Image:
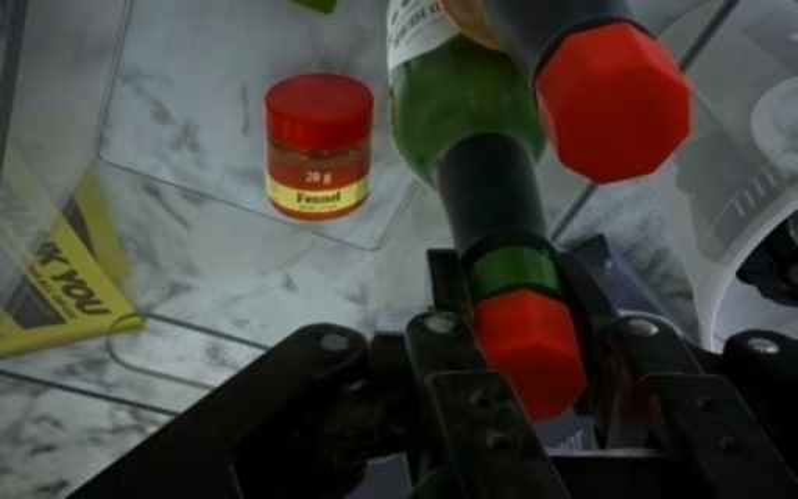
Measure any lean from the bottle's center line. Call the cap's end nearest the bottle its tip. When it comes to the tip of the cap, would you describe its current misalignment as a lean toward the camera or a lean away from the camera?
Away

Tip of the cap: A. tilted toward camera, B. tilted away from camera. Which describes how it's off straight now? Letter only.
B

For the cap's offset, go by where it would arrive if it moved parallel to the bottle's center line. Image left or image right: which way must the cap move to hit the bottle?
Image right

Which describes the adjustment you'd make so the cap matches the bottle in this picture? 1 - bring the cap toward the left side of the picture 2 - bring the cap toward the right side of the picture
2
